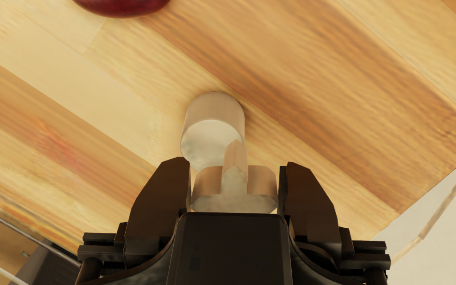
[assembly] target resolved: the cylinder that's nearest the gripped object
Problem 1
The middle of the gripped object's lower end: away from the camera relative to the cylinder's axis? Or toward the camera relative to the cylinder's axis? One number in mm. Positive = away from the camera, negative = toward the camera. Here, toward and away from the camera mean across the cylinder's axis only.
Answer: 2.3

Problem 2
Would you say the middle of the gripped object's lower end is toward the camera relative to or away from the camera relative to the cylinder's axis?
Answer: Away

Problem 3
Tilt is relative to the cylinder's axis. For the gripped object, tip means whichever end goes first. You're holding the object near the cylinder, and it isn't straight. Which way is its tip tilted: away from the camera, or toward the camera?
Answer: away

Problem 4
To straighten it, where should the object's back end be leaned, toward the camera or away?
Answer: It should be leaned away from the camera.

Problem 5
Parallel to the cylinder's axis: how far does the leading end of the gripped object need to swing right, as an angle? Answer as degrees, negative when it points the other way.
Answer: -0.7

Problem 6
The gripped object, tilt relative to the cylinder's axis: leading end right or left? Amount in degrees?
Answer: Right, 0.7°

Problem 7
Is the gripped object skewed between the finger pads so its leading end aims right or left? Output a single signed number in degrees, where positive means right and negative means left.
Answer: 0.1

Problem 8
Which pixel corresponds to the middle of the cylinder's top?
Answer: [211, 147]

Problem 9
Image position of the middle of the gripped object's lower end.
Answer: [235, 175]

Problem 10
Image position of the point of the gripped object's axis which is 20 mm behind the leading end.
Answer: [234, 199]

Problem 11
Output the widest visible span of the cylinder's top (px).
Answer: 65 px

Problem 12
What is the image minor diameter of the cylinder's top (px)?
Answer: 56 px

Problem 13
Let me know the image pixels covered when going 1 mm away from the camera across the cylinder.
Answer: 2.0

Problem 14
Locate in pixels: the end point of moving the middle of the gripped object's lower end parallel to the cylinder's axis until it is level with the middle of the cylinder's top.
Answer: [236, 154]

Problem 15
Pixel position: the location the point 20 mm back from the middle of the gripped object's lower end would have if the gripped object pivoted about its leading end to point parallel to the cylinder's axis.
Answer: [234, 203]
